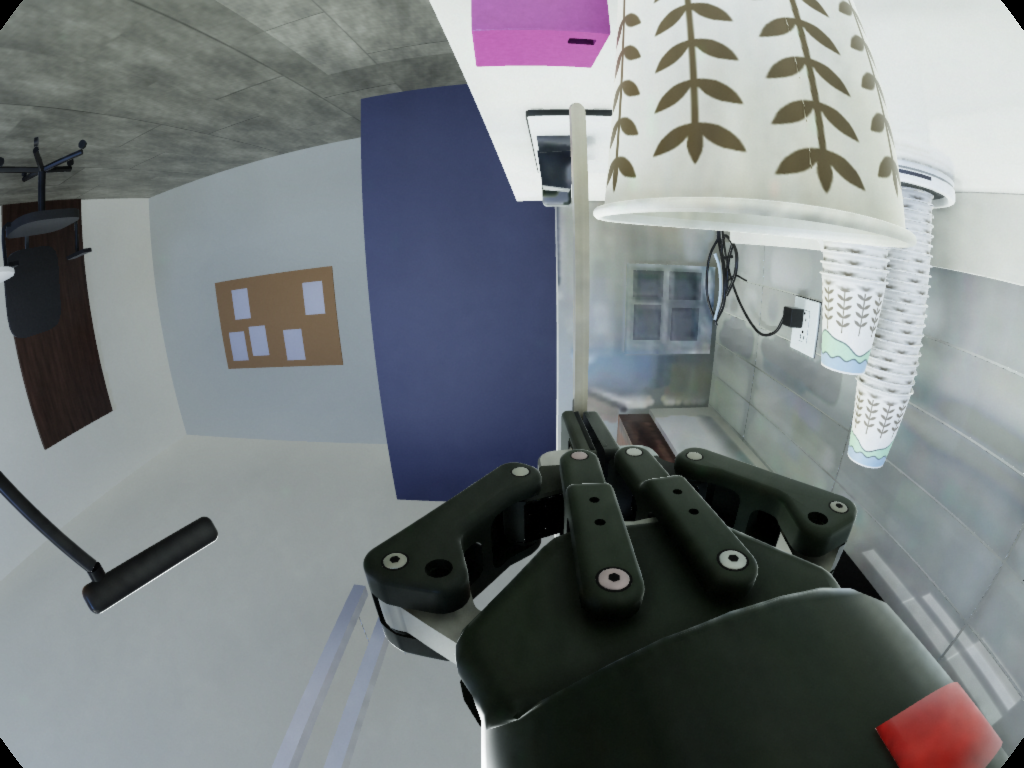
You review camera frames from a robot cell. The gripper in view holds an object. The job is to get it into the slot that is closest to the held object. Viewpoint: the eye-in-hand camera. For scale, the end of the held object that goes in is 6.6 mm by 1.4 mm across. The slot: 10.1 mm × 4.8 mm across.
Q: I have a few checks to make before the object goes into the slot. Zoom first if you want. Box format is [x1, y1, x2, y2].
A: [480, 0, 700, 220]
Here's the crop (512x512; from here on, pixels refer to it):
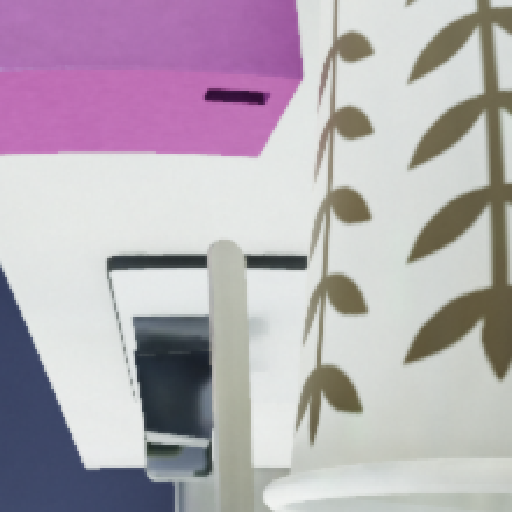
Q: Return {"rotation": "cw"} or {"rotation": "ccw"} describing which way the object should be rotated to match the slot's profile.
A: {"rotation": "ccw"}
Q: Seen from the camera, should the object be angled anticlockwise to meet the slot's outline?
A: Yes
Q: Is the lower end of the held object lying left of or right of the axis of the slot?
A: left
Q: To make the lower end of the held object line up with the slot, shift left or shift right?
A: right
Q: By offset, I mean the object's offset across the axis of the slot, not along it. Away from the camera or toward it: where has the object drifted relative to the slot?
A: Away from it
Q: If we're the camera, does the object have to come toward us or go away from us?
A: toward us
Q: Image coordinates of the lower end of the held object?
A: (225, 240)
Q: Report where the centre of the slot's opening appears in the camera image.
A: (237, 96)
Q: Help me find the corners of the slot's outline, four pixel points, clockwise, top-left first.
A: (207, 88), (271, 92), (265, 105), (202, 101)
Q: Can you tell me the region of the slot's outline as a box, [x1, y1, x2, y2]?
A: [202, 88, 271, 105]
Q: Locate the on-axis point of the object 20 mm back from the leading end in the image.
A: (230, 358)
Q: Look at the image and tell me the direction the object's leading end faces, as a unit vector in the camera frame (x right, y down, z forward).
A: [-0.03, -0.94, -0.33]
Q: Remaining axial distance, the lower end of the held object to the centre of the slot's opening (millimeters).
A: 26 mm
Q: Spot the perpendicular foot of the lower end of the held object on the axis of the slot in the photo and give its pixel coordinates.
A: (245, 235)
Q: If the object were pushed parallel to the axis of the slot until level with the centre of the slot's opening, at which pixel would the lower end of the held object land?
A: (217, 102)
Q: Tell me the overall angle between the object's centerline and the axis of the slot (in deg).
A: 0
